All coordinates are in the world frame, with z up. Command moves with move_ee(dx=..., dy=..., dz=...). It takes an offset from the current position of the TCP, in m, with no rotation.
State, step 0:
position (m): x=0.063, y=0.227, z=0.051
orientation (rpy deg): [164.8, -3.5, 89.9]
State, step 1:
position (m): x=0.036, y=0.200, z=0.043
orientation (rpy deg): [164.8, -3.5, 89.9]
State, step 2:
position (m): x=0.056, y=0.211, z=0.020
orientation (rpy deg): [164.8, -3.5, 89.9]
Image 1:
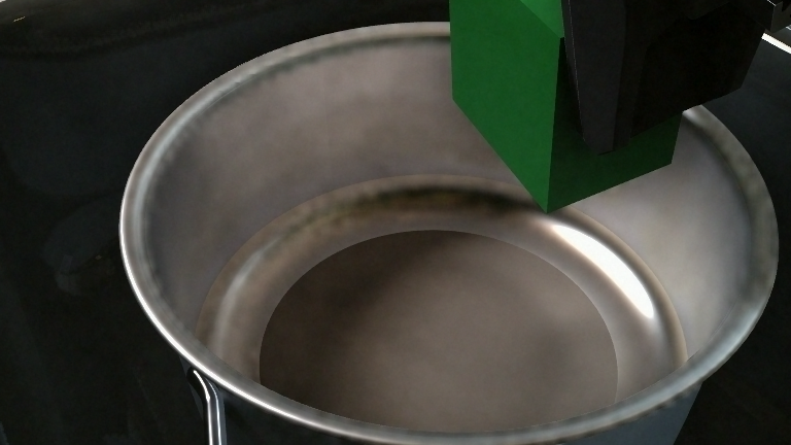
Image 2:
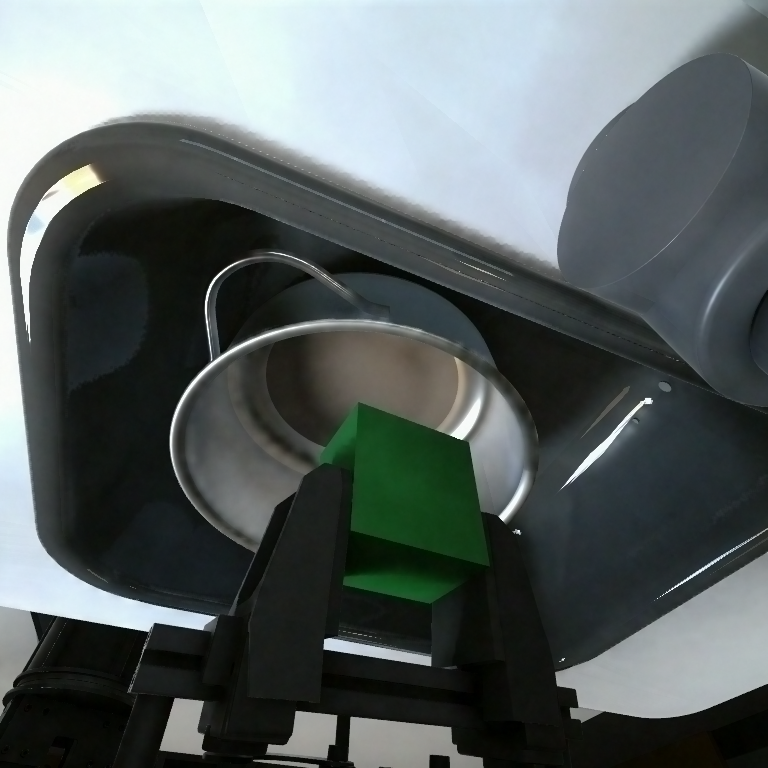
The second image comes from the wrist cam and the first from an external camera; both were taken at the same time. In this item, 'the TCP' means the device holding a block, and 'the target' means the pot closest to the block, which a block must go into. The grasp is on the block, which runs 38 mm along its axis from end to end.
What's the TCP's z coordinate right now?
0.020 m

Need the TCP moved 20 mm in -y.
move_ee(dx=0.000, dy=-0.020, dz=0.000)

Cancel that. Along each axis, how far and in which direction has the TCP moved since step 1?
x=0.020, y=0.011, z=-0.023
